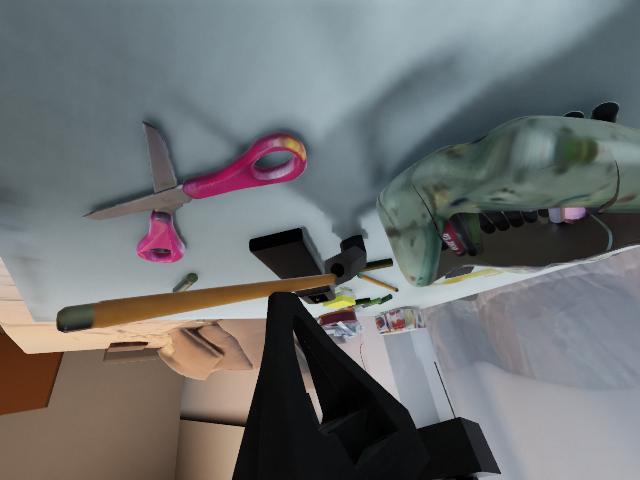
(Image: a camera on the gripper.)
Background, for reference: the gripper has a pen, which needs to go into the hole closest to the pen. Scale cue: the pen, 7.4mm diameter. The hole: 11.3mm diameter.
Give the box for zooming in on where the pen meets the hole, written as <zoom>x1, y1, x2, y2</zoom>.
<zoom>280, 220, 380, 320</zoom>
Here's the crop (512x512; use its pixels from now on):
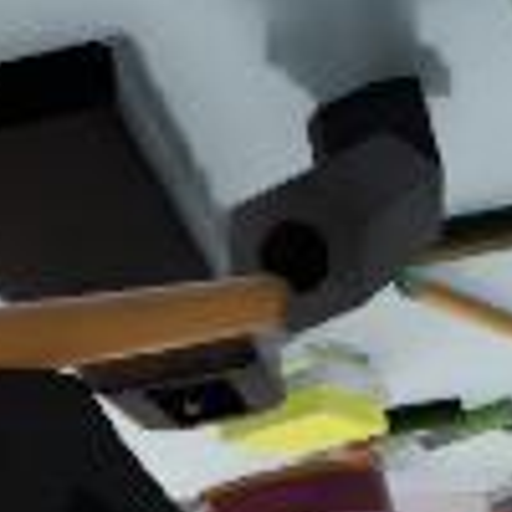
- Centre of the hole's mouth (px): (293, 257)
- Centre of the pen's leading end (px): (274, 300)
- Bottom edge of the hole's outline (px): (293, 295)
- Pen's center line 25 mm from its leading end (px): (171, 316)
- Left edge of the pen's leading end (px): (251, 296)
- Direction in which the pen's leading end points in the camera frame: [0.55, 0.06, 0.83]
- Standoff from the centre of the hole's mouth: 10.6 mm
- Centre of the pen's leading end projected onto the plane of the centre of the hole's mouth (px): (303, 280)

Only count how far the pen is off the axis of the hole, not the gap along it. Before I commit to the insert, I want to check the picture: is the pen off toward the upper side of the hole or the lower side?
It's off toward the lower side in the picture.

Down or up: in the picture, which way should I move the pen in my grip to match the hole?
up

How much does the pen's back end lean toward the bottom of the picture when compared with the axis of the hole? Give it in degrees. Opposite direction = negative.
-10

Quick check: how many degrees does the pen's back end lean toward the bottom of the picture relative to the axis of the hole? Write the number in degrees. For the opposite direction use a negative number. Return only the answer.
-10

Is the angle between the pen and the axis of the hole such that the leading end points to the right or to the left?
Right

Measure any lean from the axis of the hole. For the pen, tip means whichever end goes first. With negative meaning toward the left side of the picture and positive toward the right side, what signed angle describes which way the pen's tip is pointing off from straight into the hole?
+8°
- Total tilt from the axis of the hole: 13°
